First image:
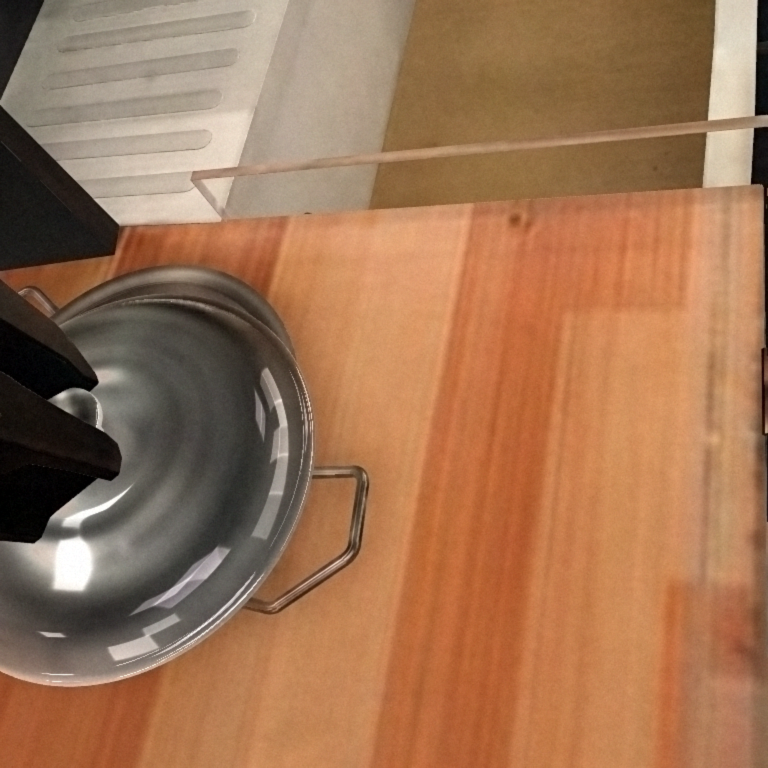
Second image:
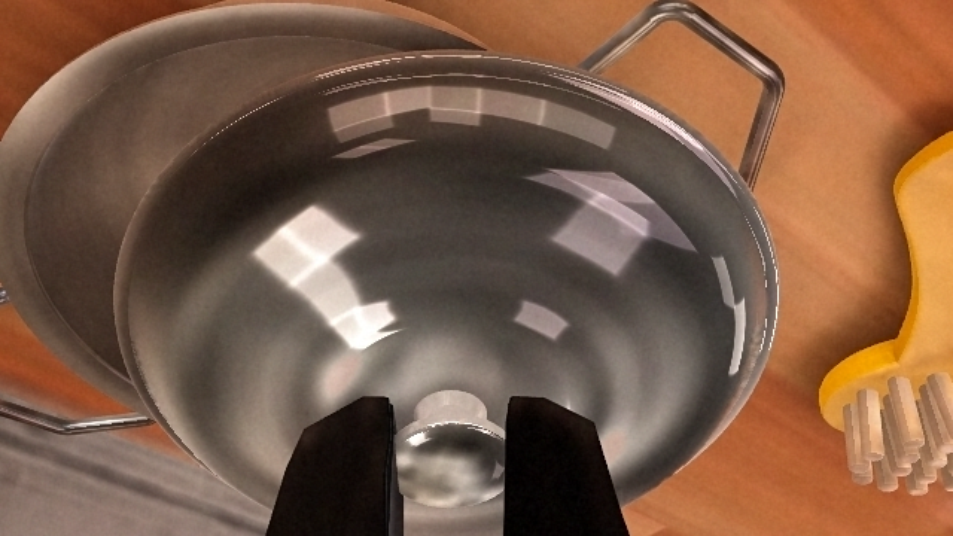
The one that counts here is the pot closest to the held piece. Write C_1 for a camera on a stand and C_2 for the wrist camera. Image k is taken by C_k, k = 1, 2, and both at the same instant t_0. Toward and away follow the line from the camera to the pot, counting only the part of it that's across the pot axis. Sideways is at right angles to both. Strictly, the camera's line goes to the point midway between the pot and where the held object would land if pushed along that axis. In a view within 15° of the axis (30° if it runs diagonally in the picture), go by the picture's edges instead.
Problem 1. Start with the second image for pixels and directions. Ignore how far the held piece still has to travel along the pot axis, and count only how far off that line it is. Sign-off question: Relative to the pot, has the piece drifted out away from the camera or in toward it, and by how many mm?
In toward the camera, 2.6 mm
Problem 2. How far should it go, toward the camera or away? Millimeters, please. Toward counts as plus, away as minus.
-2.6 mm
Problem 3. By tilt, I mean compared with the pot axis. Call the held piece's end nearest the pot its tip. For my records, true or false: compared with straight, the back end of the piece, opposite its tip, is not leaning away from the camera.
True
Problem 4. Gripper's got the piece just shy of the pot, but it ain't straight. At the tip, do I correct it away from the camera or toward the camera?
Toward
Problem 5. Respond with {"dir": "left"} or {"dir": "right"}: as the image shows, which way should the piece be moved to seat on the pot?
{"dir": "left"}
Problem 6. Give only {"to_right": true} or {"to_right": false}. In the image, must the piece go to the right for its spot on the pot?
{"to_right": false}
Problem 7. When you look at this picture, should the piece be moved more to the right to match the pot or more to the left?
left
